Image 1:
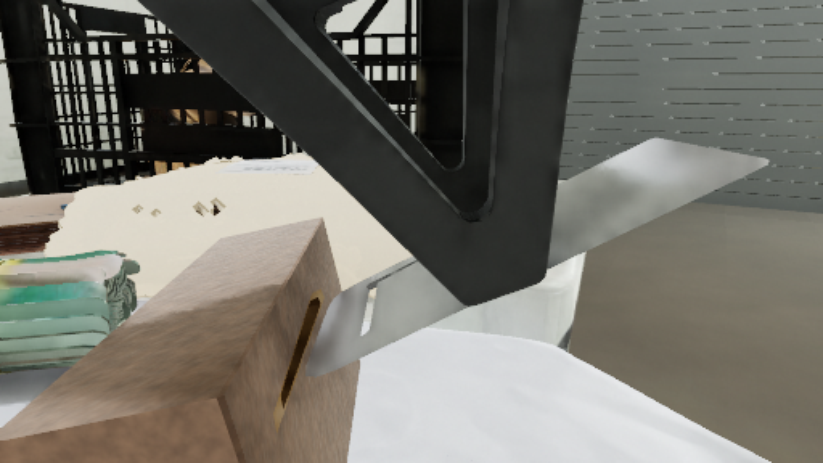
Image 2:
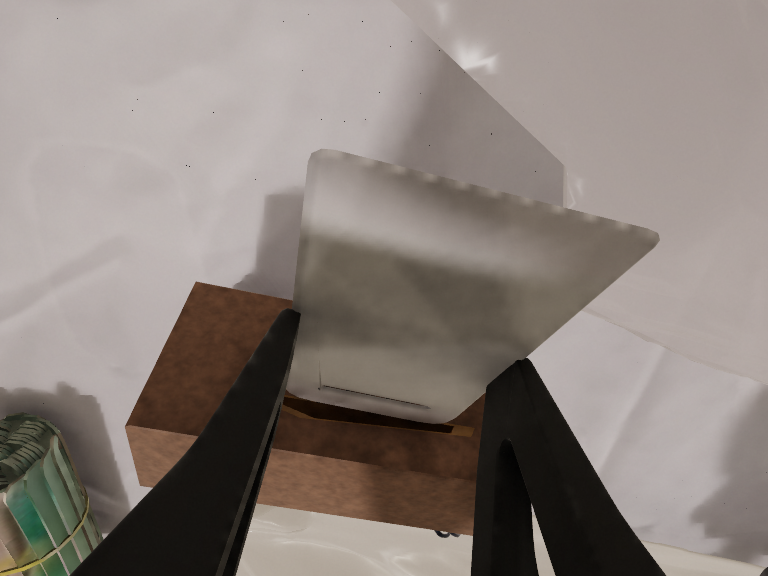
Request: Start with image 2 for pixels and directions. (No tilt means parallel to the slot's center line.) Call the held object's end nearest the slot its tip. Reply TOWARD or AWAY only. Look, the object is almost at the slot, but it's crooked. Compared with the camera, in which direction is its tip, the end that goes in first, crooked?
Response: AWAY
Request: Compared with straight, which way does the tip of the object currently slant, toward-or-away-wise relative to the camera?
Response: Away from the camera
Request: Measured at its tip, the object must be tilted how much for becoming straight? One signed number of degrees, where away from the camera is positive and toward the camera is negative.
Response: -15°
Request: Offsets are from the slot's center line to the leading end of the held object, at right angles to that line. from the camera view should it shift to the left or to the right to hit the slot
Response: to the right
